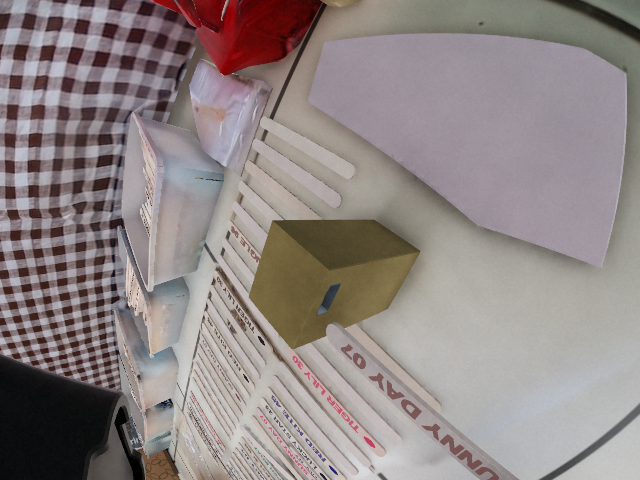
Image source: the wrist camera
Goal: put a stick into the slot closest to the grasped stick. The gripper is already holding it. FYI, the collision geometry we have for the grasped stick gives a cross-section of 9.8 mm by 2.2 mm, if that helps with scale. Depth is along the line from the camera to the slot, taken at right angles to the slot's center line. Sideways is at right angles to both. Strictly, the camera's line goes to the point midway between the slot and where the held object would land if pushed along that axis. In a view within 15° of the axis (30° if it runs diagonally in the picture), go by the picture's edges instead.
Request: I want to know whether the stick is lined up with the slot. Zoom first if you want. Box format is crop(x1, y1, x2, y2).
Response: crop(270, 260, 420, 410)
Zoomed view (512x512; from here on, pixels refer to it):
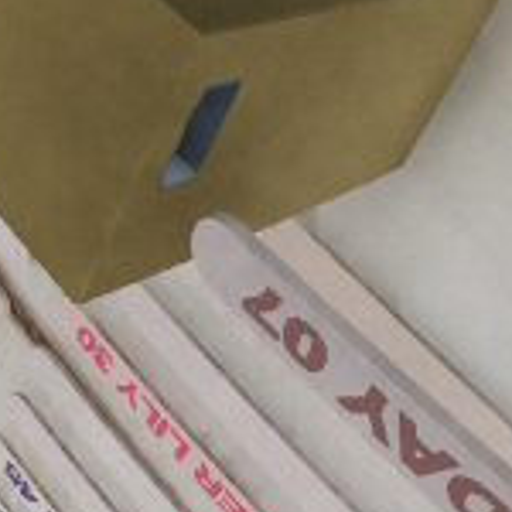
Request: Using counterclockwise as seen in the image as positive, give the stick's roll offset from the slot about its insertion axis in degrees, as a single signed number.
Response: 12
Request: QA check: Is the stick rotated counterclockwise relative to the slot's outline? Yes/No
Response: Yes
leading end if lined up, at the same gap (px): (243, 176)
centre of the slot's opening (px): (199, 135)
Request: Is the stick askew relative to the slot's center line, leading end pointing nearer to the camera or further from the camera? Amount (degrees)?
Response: 4 degrees further
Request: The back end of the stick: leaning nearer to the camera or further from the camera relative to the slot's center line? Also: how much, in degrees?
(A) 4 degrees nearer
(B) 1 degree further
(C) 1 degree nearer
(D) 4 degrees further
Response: A
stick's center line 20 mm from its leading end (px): (326, 353)
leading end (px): (198, 229)
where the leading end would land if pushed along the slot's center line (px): (156, 186)
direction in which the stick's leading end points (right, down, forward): [-0.62, -0.48, 0.62]
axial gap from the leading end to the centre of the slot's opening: 7.2 mm
